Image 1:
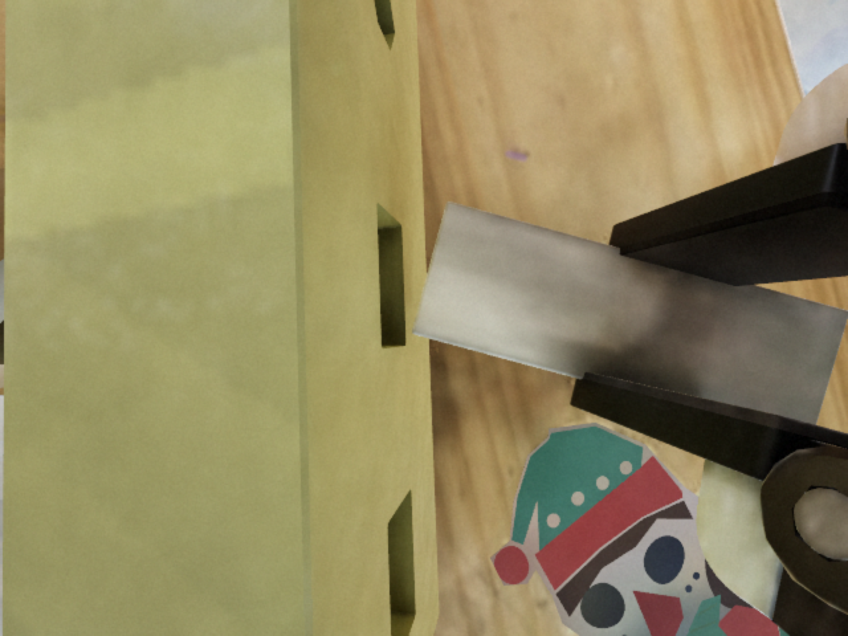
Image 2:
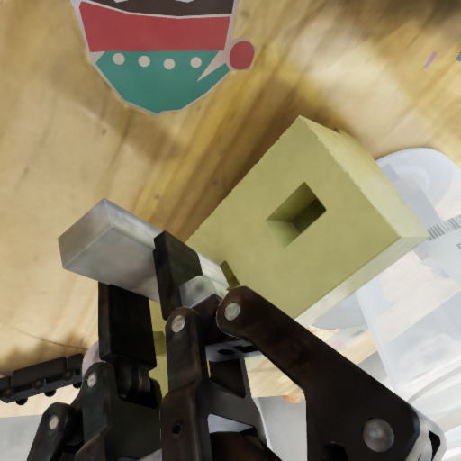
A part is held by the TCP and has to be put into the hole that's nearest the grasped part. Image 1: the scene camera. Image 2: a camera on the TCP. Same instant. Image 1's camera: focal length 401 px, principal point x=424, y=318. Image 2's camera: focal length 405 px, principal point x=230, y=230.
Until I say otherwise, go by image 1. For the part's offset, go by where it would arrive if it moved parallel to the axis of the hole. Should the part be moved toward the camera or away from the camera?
toward the camera

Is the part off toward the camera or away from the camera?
away from the camera

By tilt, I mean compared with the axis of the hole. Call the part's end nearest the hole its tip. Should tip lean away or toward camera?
away

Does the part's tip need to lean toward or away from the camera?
It needs to lean away from the camera.

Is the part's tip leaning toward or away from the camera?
It's leaning toward the camera.

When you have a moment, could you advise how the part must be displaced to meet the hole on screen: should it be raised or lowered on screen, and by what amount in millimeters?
Lowered, 1.4 mm

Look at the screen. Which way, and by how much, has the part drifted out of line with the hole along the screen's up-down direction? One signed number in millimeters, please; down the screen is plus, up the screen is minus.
-1.4 mm

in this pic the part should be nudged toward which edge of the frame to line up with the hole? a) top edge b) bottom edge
b

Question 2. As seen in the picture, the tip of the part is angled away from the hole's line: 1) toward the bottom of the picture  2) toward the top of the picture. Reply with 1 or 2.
2
